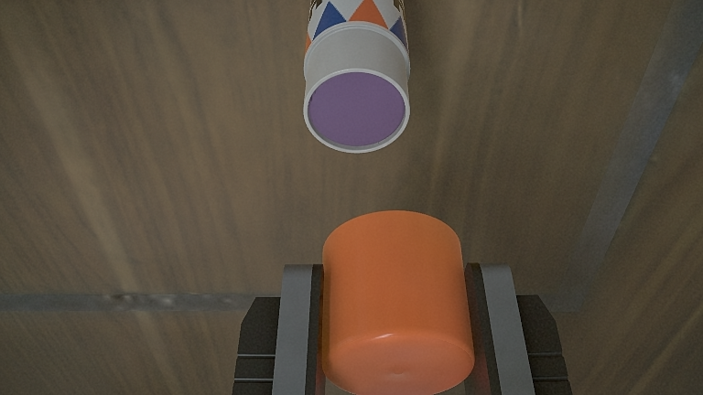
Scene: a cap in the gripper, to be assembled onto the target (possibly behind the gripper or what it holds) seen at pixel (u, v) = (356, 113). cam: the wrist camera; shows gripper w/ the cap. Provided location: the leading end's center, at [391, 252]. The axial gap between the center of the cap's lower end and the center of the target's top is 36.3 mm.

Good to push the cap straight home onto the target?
Not yet. Tilt the cap's back end 3.7 deg nearer to the camera, pivoting on its leading end. Shift the cap 6.7 mm to the left and 6.5 mm nearer to the camera. Then push it straight on.
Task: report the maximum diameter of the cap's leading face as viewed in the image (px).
138
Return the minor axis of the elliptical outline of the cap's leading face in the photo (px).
79
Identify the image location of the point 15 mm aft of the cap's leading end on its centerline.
[395, 320]
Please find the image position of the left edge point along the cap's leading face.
[322, 254]
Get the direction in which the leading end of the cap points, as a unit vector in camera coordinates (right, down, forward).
[-0.01, -0.76, 0.65]
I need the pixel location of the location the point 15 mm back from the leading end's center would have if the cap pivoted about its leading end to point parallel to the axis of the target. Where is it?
[394, 317]
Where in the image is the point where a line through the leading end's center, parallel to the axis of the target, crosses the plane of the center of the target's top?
[385, 134]
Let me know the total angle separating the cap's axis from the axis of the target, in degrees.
3.8
